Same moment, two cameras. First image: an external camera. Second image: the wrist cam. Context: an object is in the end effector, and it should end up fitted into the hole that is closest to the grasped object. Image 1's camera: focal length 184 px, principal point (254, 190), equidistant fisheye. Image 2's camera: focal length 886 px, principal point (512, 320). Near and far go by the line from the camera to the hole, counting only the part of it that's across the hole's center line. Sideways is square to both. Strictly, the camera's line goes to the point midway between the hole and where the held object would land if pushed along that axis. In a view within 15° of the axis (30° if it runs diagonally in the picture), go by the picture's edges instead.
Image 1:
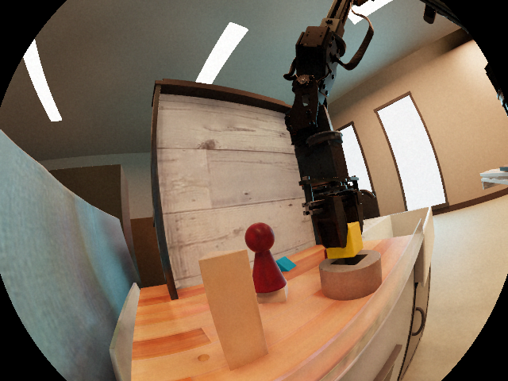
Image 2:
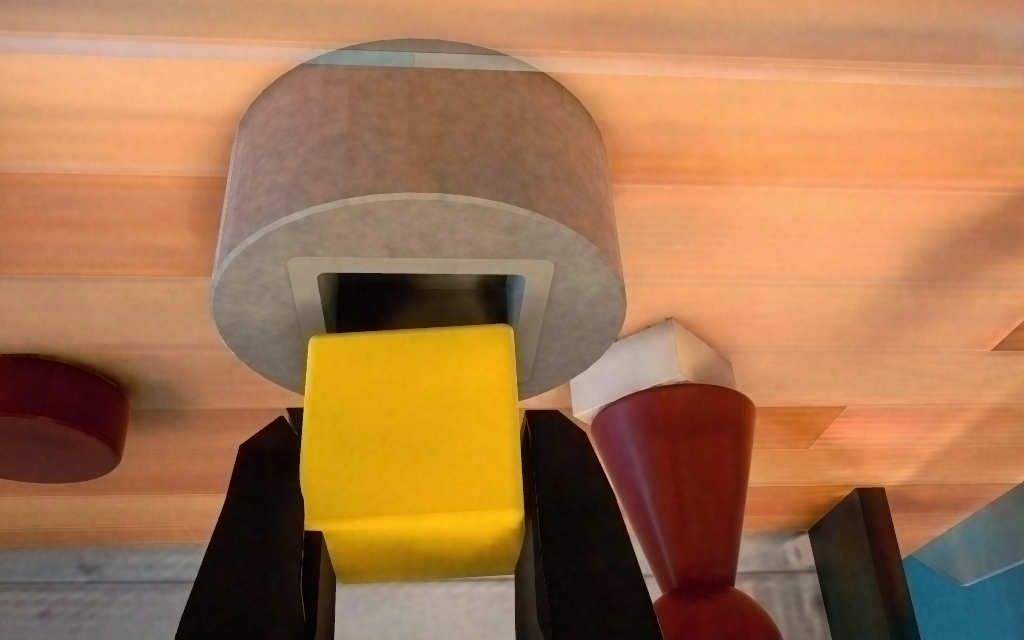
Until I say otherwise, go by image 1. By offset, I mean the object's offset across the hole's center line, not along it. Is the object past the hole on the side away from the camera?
Yes

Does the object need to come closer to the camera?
Yes.

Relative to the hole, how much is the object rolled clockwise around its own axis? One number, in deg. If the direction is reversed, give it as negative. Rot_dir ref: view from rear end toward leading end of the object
-7

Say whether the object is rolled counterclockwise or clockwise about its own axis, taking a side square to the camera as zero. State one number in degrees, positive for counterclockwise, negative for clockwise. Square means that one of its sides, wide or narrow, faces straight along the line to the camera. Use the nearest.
-25

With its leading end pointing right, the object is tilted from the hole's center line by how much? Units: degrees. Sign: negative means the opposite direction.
1
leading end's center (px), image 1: (346, 253)
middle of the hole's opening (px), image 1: (349, 259)
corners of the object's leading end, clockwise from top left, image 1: (327, 259), (339, 250), (363, 247), (354, 257)
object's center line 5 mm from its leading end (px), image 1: (345, 249)
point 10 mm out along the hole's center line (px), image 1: (348, 250)
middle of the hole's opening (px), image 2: (422, 327)
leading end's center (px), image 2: (422, 371)
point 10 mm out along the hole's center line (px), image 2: (422, 383)
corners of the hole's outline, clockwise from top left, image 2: (315, 272), (527, 274), (509, 372), (333, 373)
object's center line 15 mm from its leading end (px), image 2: (422, 461)
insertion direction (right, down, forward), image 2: [-0.05, -0.85, 0.52]
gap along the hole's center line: 6.3 mm
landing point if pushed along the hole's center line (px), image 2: (422, 337)
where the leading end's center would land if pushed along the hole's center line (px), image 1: (347, 259)

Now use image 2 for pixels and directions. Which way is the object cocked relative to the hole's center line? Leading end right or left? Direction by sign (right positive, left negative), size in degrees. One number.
0
